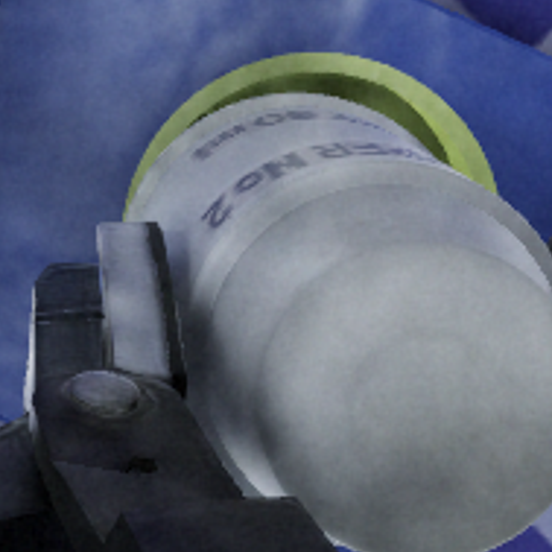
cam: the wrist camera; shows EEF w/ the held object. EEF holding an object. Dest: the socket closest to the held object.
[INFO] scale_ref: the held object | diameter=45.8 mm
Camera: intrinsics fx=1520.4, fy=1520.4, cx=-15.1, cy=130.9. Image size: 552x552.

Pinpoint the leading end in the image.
(292, 266)
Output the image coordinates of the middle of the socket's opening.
(311, 240)
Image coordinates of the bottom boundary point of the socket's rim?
(305, 404)
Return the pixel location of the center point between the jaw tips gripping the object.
(340, 300)
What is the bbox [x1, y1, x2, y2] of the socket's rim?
[142, 73, 481, 402]
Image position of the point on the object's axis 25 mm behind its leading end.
(328, 304)
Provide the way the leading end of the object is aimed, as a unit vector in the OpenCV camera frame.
[0.03, -0.09, 1.00]
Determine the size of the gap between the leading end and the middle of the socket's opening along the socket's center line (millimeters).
14.5
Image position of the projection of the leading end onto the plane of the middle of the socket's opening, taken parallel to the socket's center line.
(274, 242)
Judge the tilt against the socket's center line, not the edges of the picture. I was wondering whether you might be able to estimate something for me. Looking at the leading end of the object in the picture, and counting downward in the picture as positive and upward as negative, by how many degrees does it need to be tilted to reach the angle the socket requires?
-3°
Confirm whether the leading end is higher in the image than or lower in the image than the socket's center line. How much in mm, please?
0.2 mm lower
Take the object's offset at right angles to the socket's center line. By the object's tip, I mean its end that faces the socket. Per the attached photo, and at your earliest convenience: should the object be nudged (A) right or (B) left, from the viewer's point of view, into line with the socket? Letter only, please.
A
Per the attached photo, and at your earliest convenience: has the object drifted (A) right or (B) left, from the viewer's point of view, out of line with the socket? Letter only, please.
B
